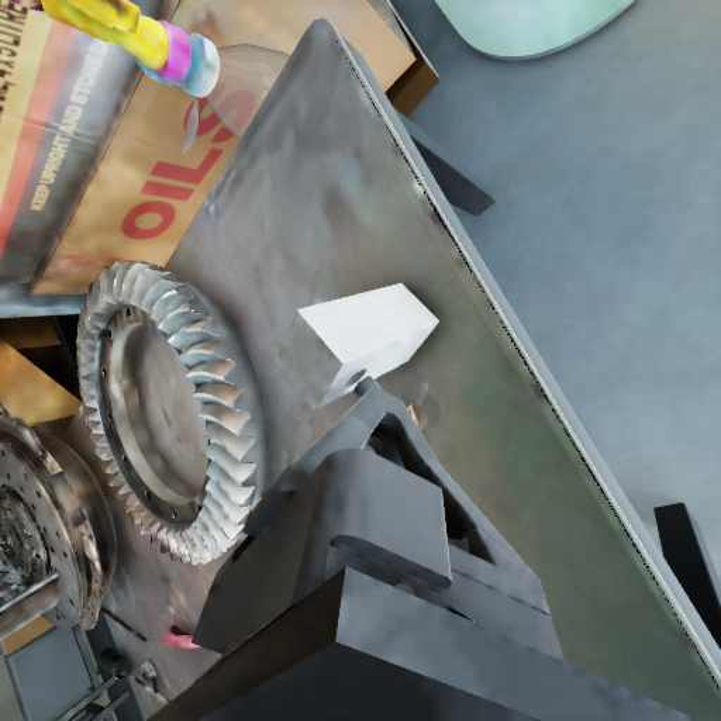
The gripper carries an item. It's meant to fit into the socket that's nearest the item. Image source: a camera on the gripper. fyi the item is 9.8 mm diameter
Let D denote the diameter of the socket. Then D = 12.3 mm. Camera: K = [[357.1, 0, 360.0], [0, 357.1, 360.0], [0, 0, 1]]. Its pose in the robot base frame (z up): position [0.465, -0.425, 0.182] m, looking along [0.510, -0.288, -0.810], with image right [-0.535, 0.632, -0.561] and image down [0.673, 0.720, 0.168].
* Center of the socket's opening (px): (356,378)
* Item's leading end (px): (361,383)
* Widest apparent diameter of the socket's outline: 28 px
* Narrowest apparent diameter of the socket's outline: 7 px
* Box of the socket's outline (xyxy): [345, 368, 366, 387]
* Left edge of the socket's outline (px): (345,387)
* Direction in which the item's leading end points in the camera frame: [-0.64, -0.71, 0.30]
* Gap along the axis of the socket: 6 mm
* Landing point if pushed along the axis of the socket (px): (352,372)
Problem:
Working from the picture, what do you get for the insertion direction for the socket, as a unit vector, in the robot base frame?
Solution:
[0.00, -1.00, 0.00]
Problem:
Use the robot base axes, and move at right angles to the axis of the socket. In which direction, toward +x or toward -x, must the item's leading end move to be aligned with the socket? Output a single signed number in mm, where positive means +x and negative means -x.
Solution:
6
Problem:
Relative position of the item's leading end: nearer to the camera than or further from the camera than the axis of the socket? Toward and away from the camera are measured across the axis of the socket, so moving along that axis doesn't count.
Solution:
Nearer
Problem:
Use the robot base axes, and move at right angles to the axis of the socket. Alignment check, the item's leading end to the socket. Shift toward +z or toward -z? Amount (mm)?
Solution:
8 mm -z
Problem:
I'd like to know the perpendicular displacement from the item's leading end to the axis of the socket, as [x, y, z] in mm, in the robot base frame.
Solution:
[5.9, 0.0, -8.0]
